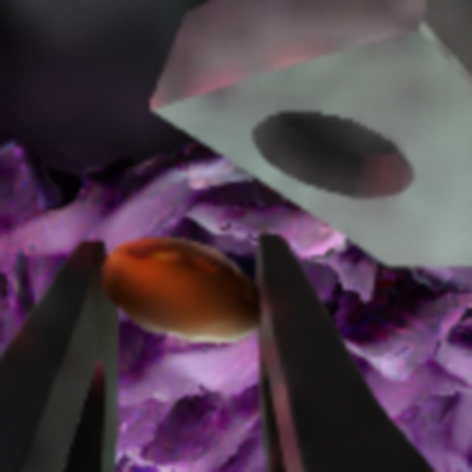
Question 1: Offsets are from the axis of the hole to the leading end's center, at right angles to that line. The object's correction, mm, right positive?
14.0 mm
